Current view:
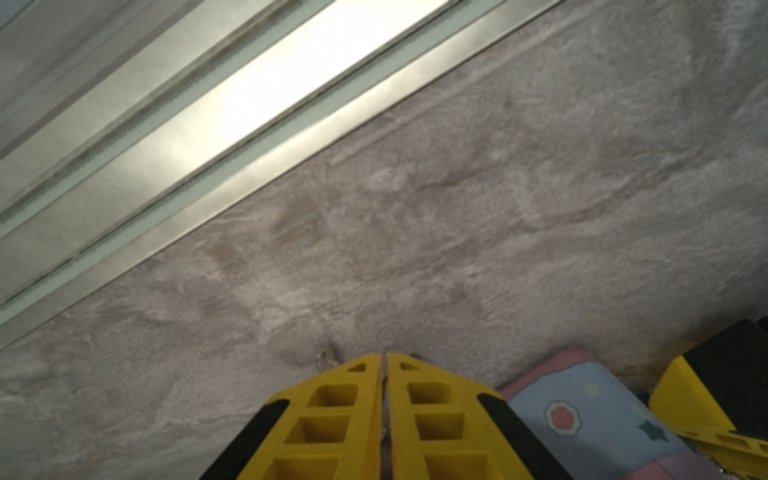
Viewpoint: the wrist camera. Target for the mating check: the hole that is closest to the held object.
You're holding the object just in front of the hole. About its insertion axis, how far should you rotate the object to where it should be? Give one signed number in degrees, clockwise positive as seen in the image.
-12°

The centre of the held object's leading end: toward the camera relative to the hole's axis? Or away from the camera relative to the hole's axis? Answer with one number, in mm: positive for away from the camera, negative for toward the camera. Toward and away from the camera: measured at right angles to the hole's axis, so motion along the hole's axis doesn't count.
-1

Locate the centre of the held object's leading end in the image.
(381,437)

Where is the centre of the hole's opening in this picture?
(379,440)

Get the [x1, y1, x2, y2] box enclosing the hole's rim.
[365, 419, 391, 465]

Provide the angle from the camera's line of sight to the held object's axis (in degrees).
33

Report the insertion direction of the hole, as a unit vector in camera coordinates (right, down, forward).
[-0.08, 0.94, 0.34]

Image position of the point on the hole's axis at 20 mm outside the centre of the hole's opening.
(383,405)

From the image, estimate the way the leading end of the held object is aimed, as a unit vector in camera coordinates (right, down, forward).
[-0.07, 0.94, 0.33]

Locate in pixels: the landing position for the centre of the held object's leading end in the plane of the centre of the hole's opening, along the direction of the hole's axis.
(380,442)
